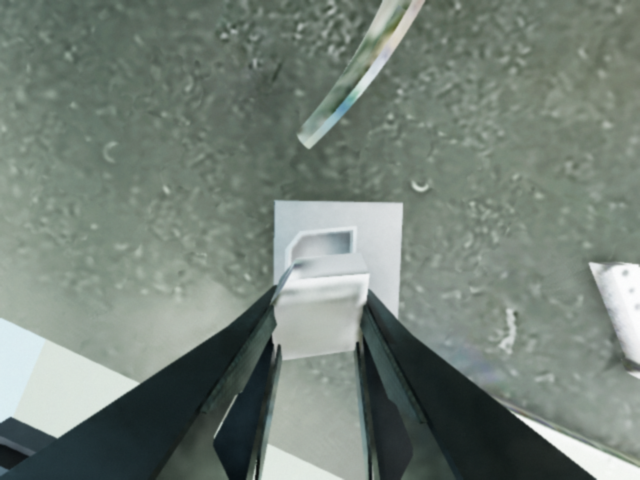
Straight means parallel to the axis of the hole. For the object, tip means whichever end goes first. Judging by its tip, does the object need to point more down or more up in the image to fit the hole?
down
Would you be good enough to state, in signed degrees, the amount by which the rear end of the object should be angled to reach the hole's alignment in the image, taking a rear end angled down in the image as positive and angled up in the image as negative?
-12.4°
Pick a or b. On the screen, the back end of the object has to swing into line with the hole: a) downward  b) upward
b
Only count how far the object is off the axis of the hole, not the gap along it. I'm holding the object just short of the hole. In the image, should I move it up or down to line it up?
up
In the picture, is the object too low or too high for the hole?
It's too low in the picture.
